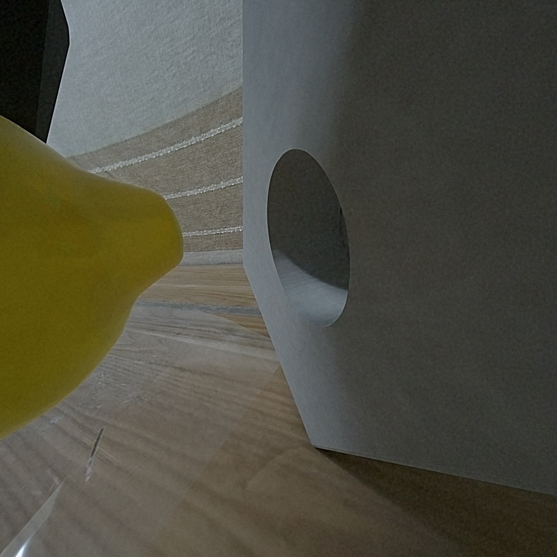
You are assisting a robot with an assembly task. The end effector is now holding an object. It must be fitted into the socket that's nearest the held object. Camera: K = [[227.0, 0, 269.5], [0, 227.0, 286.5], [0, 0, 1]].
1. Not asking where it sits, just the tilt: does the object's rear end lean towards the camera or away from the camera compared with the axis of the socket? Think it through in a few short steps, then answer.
If it were straight, the object would be seen about 92° from end-on
It's seen about 82° from end-on
Its rear end leans 92 - 82 = 10° towards the camera, so its leading end points away from the camera
Final answer: towards

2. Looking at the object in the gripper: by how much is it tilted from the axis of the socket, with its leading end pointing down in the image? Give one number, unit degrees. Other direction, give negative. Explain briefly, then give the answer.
Leading end at (180, 227)
20 mm back along its center line: (73, 249)
If it were straight, that would be at (78, 244)
The difference has a component of 5.5 px down in the image
At about 5.38 px/mm, that's 5.5 / 5.38 = 1.0 mm
Its rear end leans asin(1.0 / 20) = 3° that way, so its leading end points up in the image
Final answer: -3

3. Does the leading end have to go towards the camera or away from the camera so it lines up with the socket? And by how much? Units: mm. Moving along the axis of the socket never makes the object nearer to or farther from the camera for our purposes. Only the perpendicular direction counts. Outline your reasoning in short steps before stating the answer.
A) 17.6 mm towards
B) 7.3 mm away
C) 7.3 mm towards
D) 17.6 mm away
Leading end at (180, 227), socket at (296, 246)
Gap along the axis ≈ 35.6 mm
Pushed straight in, it lands at (316, 204)
Its miss has a component of 26.2 px towards the camera
Scale that way ≈ 1.49 px/mm
Offset = 26.2 / 1.49 = 17.6 mm
Final answer: D

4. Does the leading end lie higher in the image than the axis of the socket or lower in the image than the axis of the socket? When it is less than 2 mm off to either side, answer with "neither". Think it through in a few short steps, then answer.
Leading end at (180, 227), socket at (296, 246)
Gap along the axis ≈ 35.6 mm
Pushed straight in, it lands at (316, 204)
Its miss has a component of 36.3 px up in the image
Scale that way ≈ 3.29 px/mm
Offset = 36.3 / 3.29 = 11.0 mm
Final answer: higher
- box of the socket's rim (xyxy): [267, 149, 349, 326]
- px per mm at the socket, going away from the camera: 1.2
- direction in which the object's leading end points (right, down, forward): [0.85, -0.32, 0.42]
